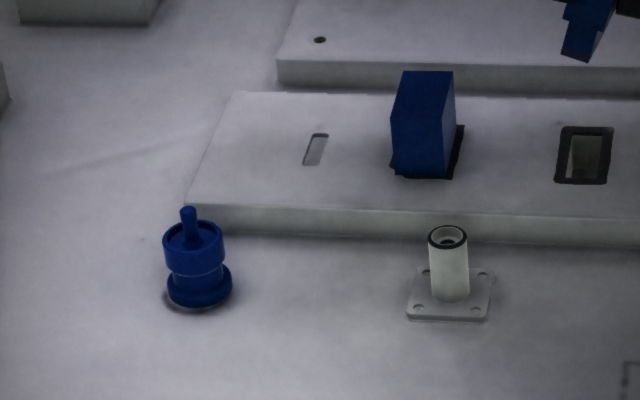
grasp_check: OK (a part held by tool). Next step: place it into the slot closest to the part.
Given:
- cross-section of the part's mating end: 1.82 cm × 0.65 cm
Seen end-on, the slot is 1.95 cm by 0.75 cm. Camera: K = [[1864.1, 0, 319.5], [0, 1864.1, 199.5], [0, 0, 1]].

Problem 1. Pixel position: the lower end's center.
(584,39)

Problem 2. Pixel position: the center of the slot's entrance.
(584,154)

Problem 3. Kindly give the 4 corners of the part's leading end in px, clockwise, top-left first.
(580,16), (608,25), (588,63), (560,54)

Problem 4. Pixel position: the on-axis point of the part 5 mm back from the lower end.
(589,20)

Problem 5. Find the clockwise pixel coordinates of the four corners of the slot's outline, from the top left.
(571,131), (603,132), (597,179), (564,177)

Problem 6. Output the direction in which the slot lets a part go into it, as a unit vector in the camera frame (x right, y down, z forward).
[0.09, 0.82, 0.57]

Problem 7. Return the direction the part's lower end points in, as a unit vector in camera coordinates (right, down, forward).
[-0.15, 0.78, 0.61]

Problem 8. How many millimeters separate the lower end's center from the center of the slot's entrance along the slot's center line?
31 mm

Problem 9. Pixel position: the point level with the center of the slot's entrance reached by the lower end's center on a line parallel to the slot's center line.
(586,155)

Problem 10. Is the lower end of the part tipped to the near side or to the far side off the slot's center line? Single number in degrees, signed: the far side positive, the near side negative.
2

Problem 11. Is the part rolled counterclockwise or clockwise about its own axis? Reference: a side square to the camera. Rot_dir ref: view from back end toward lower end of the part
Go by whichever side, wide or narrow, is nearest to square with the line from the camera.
Clockwise

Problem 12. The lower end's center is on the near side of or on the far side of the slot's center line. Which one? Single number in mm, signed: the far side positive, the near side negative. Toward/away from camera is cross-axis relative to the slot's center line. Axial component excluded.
0

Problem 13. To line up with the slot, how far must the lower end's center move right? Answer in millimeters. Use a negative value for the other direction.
0

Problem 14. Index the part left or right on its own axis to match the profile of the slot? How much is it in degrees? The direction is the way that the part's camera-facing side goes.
10° right

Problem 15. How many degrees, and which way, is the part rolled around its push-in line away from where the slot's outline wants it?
10° clockwise.
